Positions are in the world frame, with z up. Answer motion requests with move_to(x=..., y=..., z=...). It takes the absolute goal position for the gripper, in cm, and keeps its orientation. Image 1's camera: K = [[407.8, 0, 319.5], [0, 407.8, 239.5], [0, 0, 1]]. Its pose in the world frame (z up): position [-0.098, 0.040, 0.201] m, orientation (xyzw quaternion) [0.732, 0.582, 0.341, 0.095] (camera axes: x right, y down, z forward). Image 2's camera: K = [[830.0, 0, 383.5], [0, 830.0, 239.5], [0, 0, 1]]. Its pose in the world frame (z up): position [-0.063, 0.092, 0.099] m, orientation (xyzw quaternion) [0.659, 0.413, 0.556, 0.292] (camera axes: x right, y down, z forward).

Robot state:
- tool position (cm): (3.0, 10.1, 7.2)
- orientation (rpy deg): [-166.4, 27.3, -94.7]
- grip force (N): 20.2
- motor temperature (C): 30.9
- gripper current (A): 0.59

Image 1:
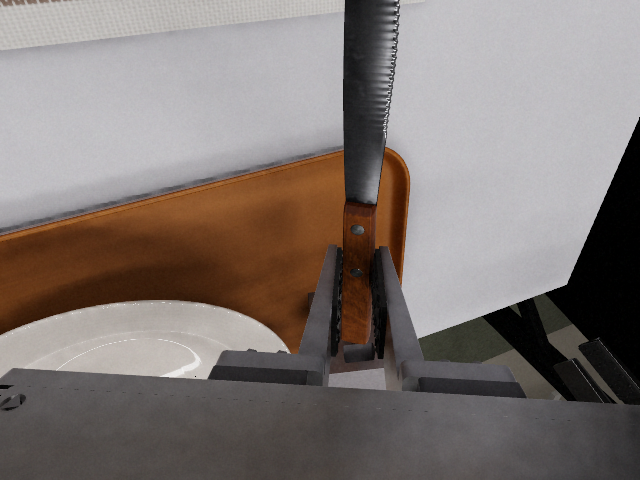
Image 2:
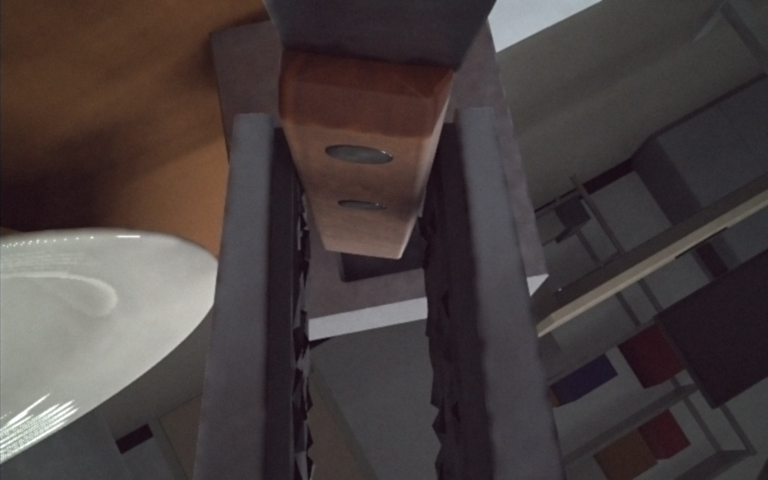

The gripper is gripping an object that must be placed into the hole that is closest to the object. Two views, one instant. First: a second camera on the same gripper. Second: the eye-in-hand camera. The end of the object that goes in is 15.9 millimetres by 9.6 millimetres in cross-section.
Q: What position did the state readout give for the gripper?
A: (3.0, 10.1, 7.2)
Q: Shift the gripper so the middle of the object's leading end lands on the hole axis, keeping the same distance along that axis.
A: move_to(x=3.0, y=10.3, z=7.2)
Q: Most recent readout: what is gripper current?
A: 0.59 A
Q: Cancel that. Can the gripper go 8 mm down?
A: move_to(x=3.0, y=10.1, z=6.4)
